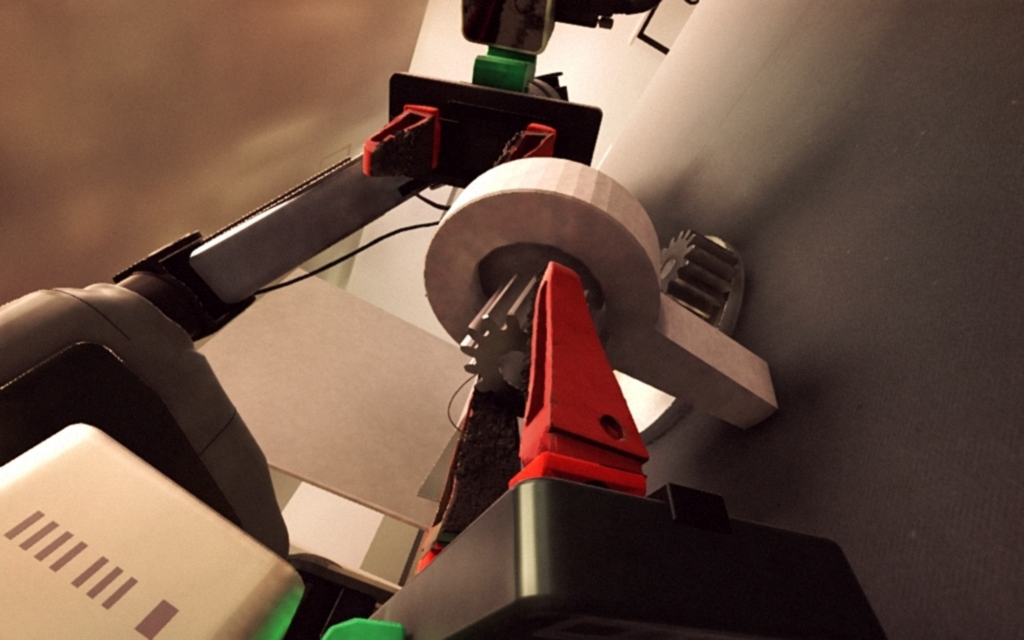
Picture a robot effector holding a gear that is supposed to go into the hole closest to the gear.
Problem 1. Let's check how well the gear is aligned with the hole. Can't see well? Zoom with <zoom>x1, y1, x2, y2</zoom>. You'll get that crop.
<zoom>340, 150, 680, 490</zoom>
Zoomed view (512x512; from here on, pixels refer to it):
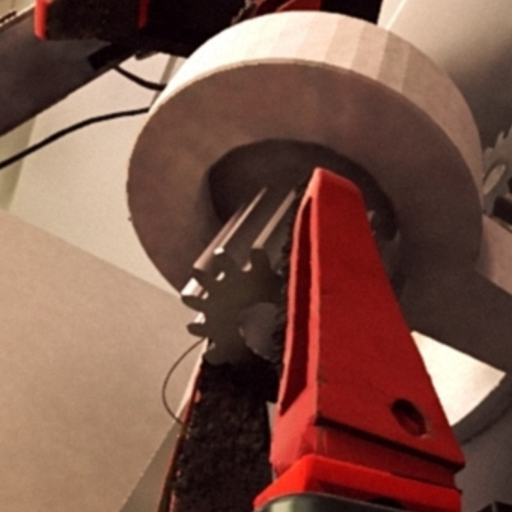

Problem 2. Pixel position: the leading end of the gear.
(315, 262)

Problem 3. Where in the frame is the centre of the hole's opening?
(293, 229)

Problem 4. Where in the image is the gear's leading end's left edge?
(231, 227)

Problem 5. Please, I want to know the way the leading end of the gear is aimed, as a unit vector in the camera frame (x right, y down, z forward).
[0.38, -0.56, 0.74]

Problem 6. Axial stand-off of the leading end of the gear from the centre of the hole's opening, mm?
3.8 mm

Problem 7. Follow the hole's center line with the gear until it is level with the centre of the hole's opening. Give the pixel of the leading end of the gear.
(317, 252)

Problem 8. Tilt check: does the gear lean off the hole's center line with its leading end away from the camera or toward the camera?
away

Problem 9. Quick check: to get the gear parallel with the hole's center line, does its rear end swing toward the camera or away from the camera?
away

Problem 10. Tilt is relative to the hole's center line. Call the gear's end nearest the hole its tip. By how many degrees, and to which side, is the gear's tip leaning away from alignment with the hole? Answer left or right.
9.0 degrees, right

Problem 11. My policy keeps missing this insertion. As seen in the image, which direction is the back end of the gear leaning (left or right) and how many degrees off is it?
Left, 9.0 degrees

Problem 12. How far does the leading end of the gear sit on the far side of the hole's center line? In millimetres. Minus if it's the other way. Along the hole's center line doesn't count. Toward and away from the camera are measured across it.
4.4

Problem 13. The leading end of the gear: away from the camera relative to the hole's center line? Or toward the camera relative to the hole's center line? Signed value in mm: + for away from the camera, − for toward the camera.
4.4
